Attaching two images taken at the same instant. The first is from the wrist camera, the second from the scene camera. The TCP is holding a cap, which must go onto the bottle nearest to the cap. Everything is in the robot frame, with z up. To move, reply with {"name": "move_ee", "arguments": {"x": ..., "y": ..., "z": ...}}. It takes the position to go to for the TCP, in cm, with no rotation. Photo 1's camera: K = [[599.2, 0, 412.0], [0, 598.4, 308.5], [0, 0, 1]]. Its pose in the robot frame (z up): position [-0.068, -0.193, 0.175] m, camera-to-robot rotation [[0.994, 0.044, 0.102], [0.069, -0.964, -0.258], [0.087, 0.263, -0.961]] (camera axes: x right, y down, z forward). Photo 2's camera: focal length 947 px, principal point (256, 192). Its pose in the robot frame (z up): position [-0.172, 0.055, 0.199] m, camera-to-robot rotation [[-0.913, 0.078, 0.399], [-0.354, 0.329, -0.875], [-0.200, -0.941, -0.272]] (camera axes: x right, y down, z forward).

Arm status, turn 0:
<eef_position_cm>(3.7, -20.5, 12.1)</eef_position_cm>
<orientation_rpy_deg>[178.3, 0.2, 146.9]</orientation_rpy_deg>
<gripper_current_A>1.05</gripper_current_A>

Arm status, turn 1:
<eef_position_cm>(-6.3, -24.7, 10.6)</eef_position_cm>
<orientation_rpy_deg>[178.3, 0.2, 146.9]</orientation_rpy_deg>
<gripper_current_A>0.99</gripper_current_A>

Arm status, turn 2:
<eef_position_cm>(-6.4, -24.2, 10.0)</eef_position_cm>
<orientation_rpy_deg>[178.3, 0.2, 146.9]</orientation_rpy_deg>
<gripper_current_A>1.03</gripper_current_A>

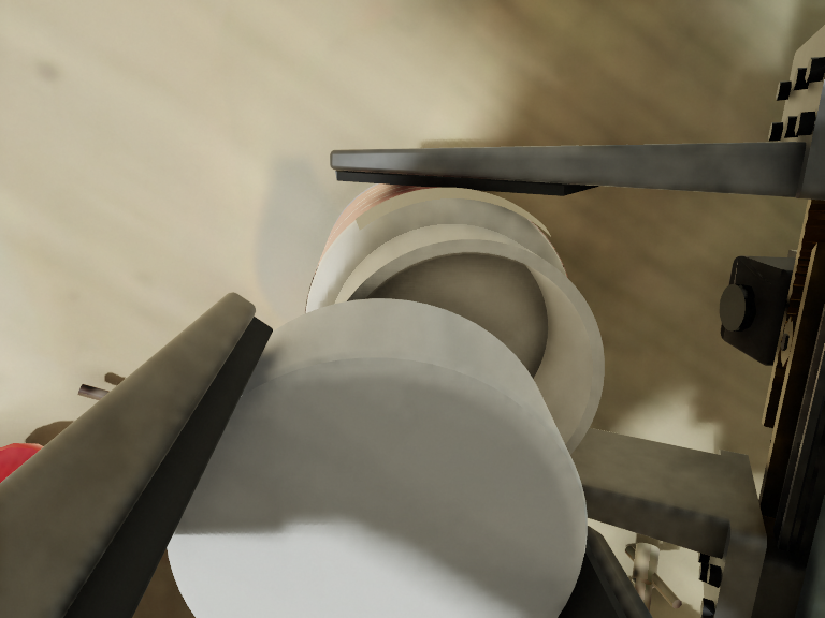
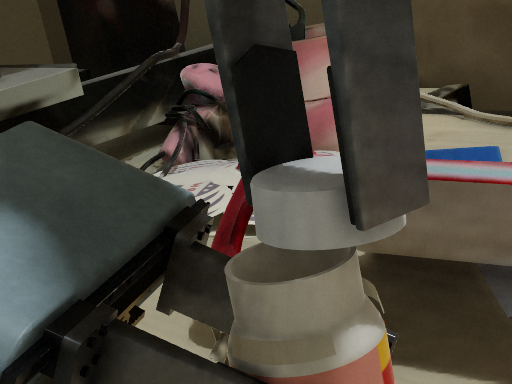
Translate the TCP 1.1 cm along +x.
{"name": "move_ee", "arguments": {"x": -5.3, "y": -24.2, "z": 10.0}}
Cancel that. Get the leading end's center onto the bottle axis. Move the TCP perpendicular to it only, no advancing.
{"name": "move_ee", "arguments": {"x": -5.1, "y": -23.1, "z": 10.0}}
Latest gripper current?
1.03 A
